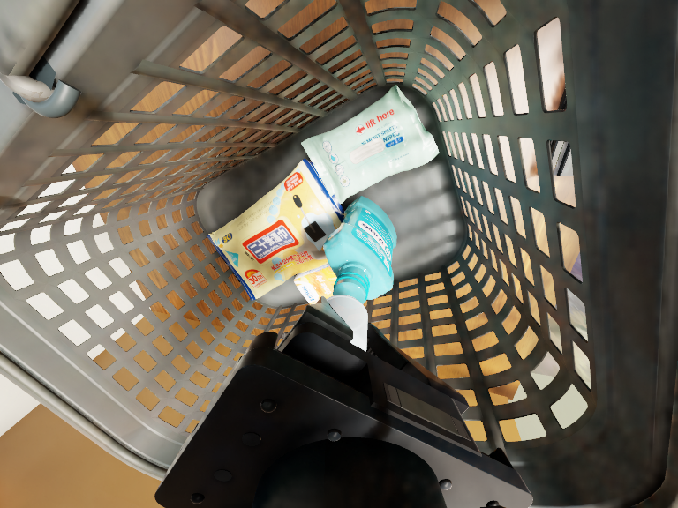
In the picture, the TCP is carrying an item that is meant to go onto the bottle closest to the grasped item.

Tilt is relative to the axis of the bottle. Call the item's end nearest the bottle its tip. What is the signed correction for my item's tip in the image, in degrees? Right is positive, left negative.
8°
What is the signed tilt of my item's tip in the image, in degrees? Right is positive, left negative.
-8°
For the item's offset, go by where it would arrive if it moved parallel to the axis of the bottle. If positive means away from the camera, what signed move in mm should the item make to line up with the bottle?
+6 mm
